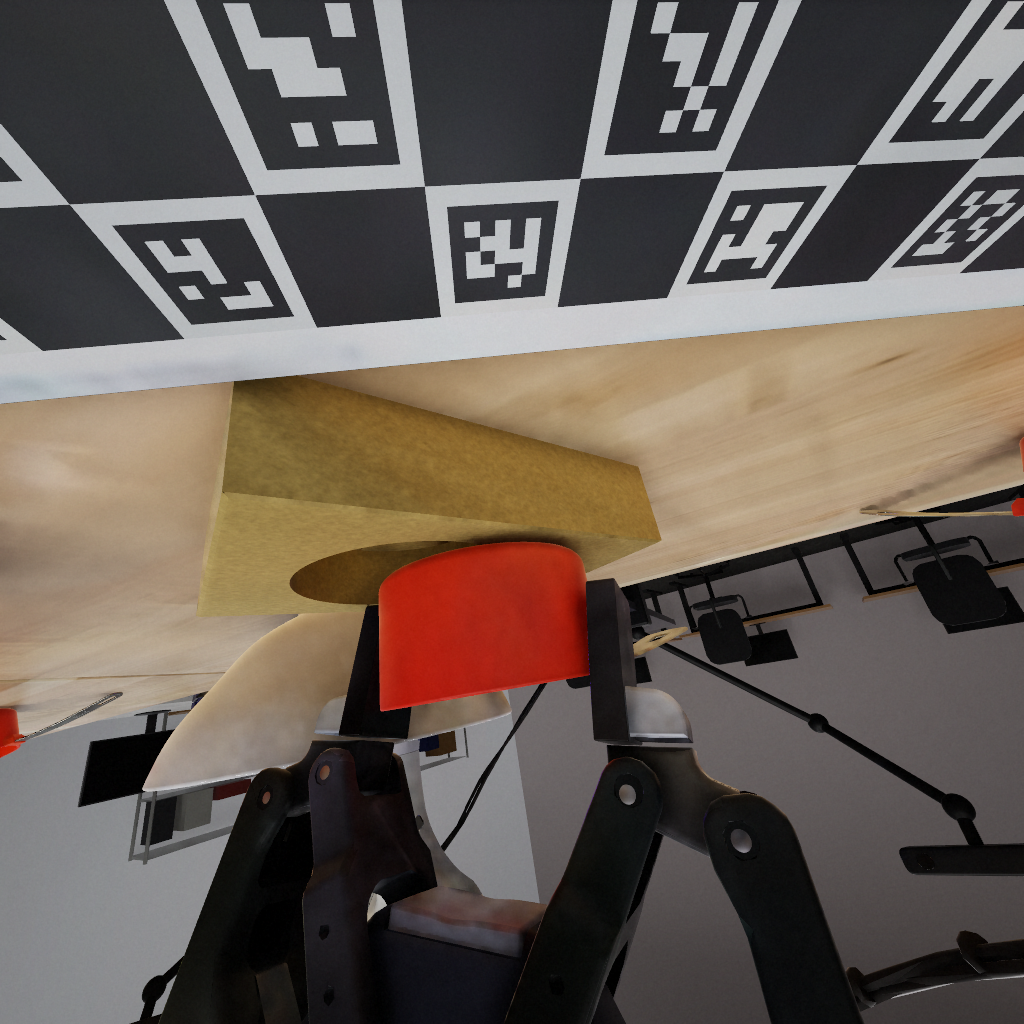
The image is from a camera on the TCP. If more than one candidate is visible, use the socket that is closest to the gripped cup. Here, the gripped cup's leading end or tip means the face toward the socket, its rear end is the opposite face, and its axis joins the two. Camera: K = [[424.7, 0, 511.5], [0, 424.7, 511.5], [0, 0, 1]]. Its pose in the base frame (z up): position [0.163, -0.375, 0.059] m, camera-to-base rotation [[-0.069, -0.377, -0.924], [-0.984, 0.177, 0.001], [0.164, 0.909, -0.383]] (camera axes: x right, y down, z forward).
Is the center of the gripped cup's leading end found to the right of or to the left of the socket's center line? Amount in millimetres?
Right, 23 mm
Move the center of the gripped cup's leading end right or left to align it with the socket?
Left
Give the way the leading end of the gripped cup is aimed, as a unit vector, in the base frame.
[0.01, 0.00, -1.00]
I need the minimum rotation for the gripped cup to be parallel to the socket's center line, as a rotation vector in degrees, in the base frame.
[0, 0, 0]
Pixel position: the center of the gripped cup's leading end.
[482, 573]
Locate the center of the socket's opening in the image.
[407, 578]
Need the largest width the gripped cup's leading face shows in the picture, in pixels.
199 px
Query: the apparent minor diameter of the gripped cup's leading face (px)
52 px
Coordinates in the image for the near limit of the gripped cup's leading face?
[488, 540]
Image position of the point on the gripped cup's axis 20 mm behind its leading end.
[491, 640]
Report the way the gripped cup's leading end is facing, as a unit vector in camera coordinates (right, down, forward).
[-0.16, -0.91, 0.38]
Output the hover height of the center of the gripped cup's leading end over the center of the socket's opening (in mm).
2 mm
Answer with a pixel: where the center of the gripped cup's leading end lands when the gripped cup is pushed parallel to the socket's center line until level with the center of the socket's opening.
[481, 567]
